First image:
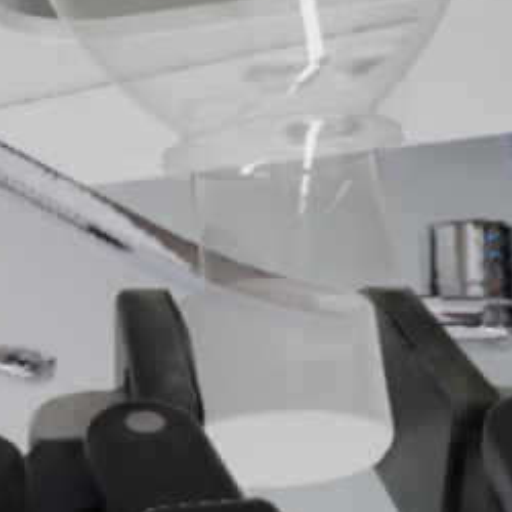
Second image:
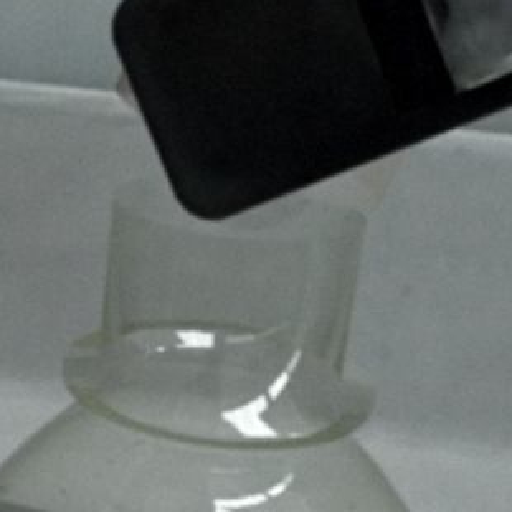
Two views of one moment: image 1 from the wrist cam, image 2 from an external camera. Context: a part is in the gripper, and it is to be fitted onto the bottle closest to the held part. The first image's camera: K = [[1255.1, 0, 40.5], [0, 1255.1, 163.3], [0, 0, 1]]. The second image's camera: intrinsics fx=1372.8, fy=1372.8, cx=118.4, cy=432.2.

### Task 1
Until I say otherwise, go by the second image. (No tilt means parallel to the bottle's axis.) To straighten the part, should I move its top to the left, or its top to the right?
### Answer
Top to the left
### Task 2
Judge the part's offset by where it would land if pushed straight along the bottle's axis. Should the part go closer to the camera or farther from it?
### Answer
Closer
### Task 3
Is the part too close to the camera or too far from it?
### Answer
Too far
